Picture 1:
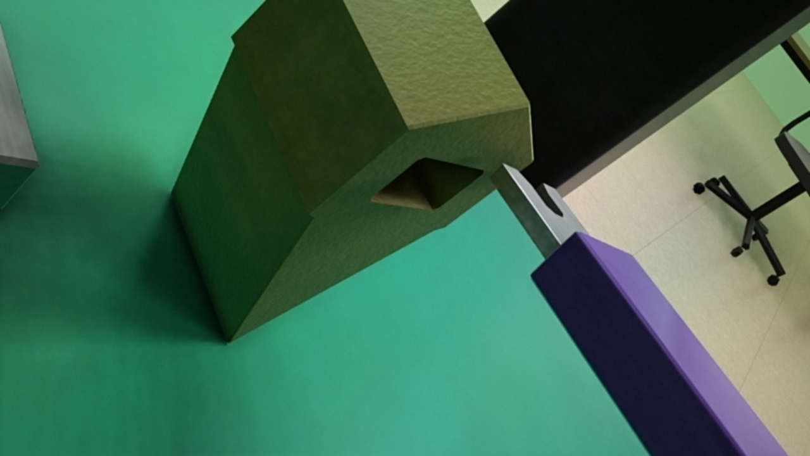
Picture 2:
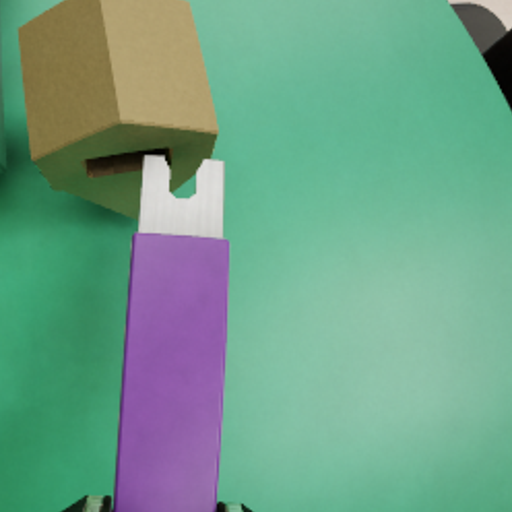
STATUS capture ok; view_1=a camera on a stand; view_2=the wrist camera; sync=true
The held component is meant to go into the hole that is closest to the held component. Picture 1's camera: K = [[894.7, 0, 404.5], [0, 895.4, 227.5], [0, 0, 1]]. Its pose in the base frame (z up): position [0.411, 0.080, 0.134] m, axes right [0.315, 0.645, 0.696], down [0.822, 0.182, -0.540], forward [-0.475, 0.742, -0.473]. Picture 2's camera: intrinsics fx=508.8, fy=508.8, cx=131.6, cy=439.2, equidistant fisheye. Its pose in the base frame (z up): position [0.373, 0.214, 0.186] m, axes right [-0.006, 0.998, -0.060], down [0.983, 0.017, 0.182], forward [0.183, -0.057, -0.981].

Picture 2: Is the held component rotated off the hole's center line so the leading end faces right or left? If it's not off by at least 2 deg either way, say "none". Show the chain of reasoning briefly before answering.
Leading end at [183, 161]
50 mm back along its center line: [172, 377]
If it were straight, that would be at [216, 377]
The difference has a component of 43.9 px left
At about 4.73 px/mm, that's 43.9 / 4.73 = 9.3 mm
Its tail end leans asin(9.3 / 50) = 11° that way, so its leading end points right
Final answer: right

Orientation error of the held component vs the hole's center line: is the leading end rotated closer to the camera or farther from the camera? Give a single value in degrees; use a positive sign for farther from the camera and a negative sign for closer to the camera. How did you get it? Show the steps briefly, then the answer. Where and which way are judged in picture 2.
If it were straight, the held component would be seen about 70° from end-on
It's seen about 58° from end-on
Its tail end leans 70 - 58 = 12° closer to the camera, so its leading end points farther from the camera
Final answer: 12

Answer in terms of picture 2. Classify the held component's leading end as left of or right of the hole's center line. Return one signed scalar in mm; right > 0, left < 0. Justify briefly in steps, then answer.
Leading end at [183, 161], hole at [128, 162]
Gap along the axis ≈ 5.8 mm
Pushed straight in, it lands at [179, 138]
Its miss has a component of 54.6 px right
Scale that way ≈ 4.22 px/mm
Offset = 54.6 / 4.22 = 12.9 mm
Final answer: 12.9

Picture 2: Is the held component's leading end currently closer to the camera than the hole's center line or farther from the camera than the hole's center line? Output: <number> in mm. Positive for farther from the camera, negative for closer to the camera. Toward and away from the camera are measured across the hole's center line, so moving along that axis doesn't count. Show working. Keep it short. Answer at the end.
Picture 2: leading end at [183, 161], hole at [128, 162]
Picture 1: leading end at [522, 183], hole at [429, 185]
Let g be the gap along the axis, d the offset away from picture 2's camera, and s the offset to the right in picture 2
s ≈ 12.9 mm
In picture 2 it looks 1.3 mm out along the axis: 0.93 g + 0.36 d - 0.02 s = 1.3
In picture 1 it looks 16.0 mm across the axis (right is positive): -0.87 d + 0.5 s = 16.0
Solving: g = 5.9 mm, d = -11.0 mm
Final answer: -11.0
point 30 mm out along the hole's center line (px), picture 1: [500, 326]
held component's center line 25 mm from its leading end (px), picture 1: [592, 279]
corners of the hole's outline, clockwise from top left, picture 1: [366, 201], [422, 156], [487, 170], [435, 210]
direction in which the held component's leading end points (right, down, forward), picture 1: [-0.41, -0.70, 0.59]
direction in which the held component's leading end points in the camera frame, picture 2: [0.07, -1.00, 0.00]
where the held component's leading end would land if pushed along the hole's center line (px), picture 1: [508, 158]

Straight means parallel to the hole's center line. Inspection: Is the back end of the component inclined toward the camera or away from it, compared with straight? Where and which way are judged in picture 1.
The back end is inclined 15° toward the camera.

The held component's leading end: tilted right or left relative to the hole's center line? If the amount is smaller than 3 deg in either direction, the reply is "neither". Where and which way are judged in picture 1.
left

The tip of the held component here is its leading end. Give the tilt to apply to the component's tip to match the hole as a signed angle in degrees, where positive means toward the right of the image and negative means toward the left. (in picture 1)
+5°
